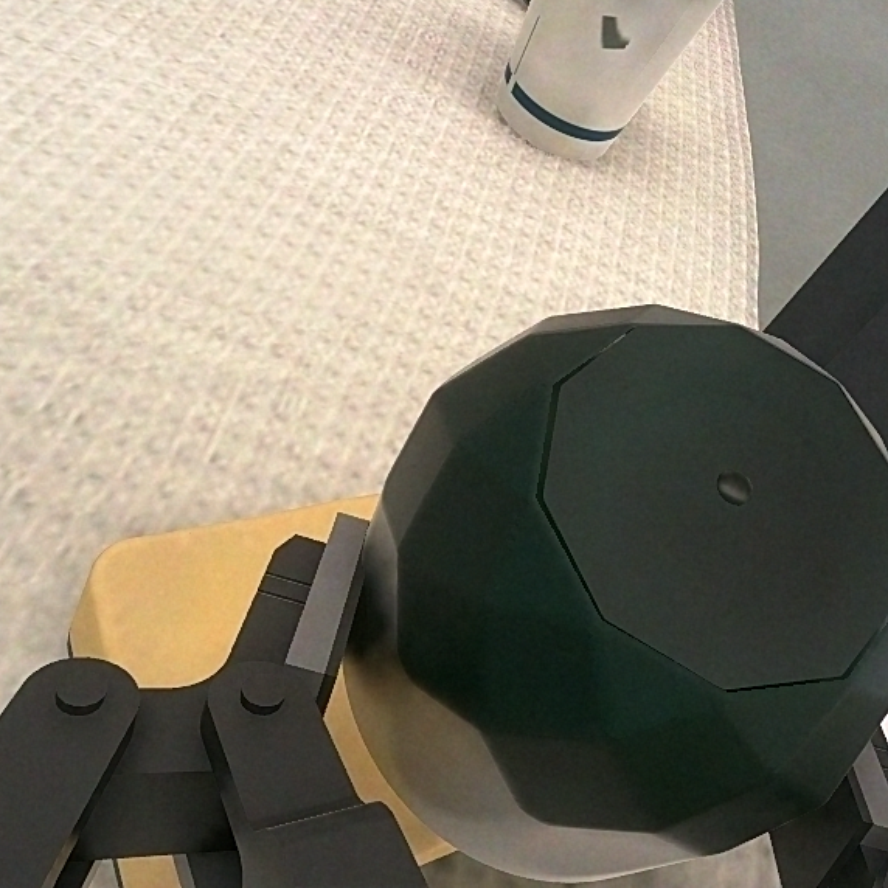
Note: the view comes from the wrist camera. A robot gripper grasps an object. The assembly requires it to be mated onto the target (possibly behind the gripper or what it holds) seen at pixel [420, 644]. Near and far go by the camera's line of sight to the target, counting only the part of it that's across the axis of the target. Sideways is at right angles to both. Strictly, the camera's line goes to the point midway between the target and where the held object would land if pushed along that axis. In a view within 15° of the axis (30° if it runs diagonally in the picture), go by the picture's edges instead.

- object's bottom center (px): (564, 634)
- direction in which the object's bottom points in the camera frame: [-0.26, 0.47, 0.84]
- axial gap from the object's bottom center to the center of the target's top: 37.0 mm
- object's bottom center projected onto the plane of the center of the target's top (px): (485, 715)
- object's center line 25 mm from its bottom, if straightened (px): (633, 564)
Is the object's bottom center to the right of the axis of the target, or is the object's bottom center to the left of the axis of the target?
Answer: right
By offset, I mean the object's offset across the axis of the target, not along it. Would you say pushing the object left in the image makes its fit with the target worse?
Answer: No
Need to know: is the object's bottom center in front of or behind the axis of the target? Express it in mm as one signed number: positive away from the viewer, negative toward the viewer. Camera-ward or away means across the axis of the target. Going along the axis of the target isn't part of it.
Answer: -1.9
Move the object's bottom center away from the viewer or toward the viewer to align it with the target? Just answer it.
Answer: away
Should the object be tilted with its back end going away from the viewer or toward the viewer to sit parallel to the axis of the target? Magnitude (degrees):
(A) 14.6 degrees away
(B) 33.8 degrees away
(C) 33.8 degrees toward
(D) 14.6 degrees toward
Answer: A
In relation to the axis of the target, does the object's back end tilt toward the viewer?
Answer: yes
